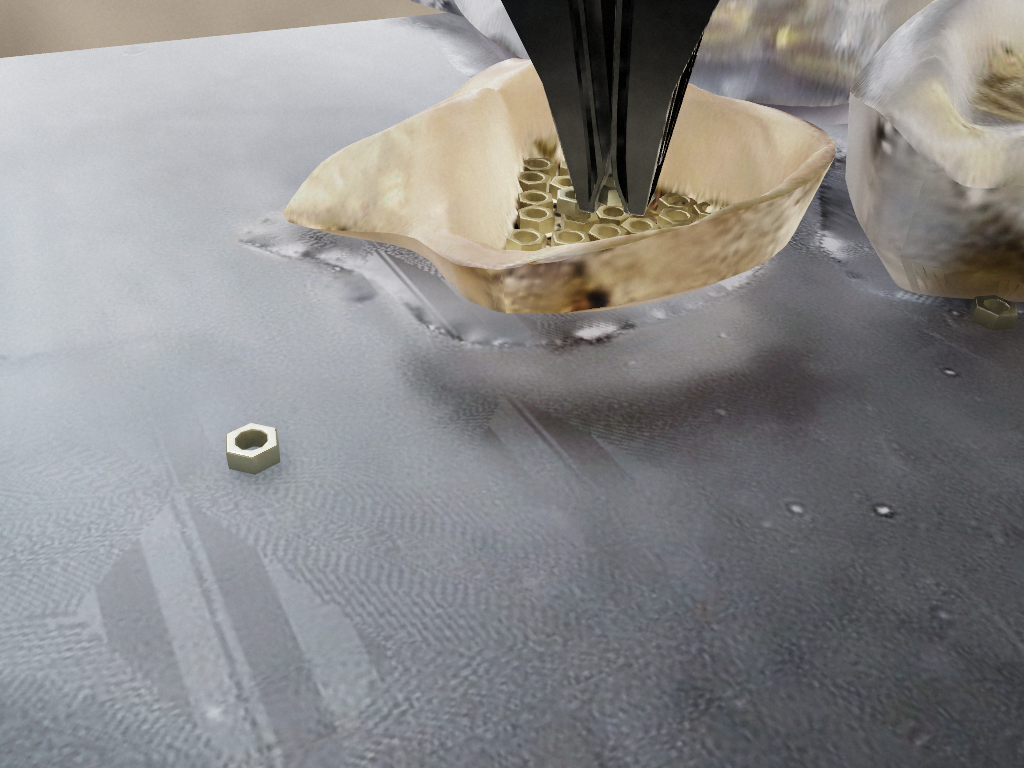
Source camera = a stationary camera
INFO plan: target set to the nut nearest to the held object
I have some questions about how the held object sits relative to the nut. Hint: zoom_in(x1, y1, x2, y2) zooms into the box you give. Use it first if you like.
zoom_in(550, 140, 660, 250)
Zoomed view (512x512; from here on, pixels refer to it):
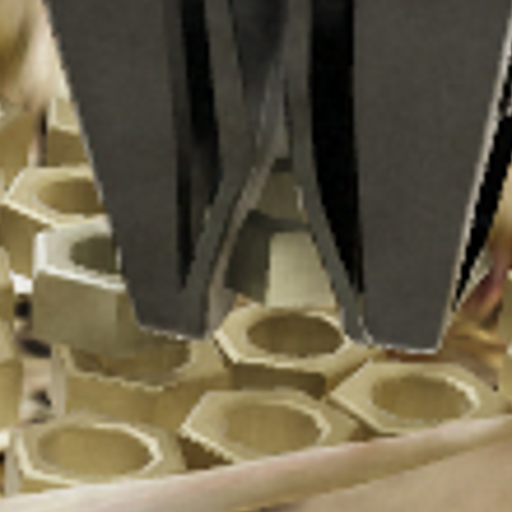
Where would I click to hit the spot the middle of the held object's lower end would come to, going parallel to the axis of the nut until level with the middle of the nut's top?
(271,427)
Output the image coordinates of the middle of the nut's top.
(270,424)
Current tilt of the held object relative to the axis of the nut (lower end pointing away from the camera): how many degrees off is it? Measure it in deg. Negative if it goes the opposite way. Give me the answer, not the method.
3
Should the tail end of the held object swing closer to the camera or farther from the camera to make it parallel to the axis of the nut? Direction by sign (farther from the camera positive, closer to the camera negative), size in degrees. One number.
3
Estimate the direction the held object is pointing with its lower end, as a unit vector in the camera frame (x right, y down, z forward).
[0.00, 0.78, 0.63]
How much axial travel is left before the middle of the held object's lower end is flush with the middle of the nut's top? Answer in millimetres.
8 mm
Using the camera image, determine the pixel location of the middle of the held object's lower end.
(289,267)
